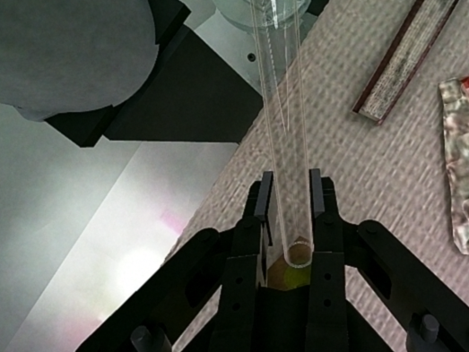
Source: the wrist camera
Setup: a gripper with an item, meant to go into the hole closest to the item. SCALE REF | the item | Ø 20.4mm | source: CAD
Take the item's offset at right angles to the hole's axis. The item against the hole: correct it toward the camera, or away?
toward the camera
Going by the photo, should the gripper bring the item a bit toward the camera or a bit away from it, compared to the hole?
A bit toward the camera, 1.9 mm.
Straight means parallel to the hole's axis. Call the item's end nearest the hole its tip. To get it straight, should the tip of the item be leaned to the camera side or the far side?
Lean it 4° to the camera side.
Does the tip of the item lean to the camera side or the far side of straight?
It leans to the far side, by 4°.
